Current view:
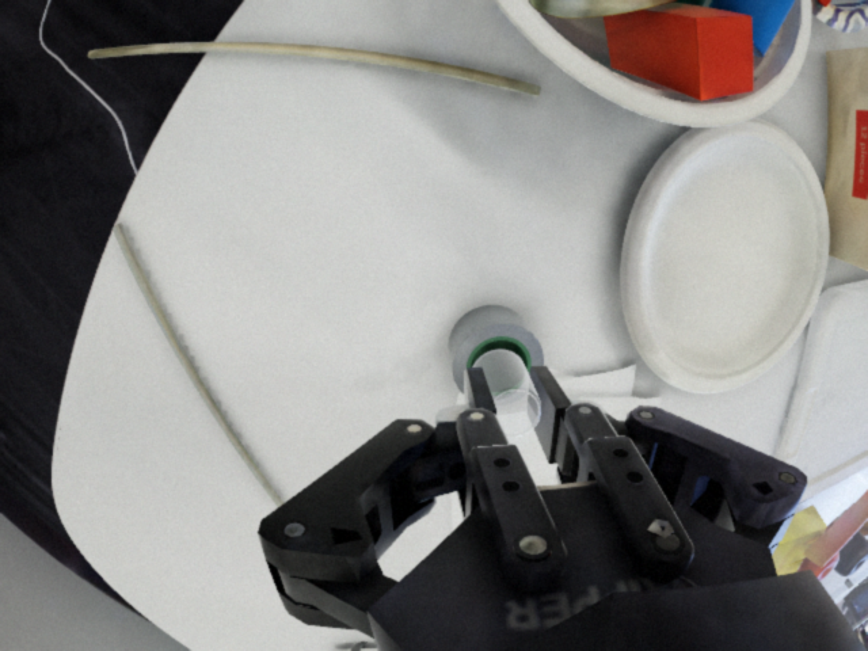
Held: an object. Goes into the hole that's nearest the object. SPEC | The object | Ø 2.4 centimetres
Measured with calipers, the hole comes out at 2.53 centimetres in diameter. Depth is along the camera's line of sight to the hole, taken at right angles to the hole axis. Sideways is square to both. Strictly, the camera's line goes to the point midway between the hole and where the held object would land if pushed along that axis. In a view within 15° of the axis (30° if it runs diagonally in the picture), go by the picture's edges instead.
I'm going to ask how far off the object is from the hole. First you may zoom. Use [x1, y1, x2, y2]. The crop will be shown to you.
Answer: [430, 330, 570, 470]
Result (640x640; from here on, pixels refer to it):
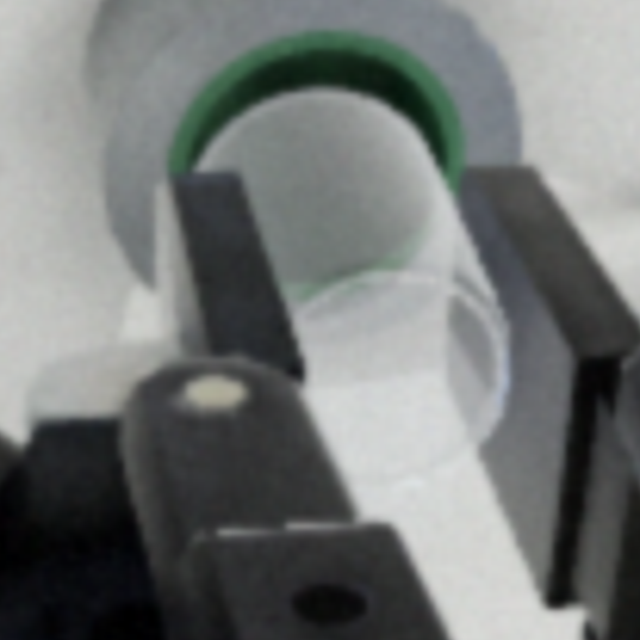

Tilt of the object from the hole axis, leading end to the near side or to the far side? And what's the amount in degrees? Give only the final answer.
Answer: far side, 5°

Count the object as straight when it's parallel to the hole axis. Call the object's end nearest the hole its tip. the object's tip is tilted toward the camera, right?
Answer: no
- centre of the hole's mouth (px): (317, 169)
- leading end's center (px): (314, 210)
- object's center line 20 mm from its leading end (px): (353, 303)
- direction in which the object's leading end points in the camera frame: [-0.03, -0.29, 0.96]
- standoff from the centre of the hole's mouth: 7 mm
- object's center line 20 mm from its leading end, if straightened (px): (357, 319)
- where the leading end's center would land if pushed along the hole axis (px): (300, 174)
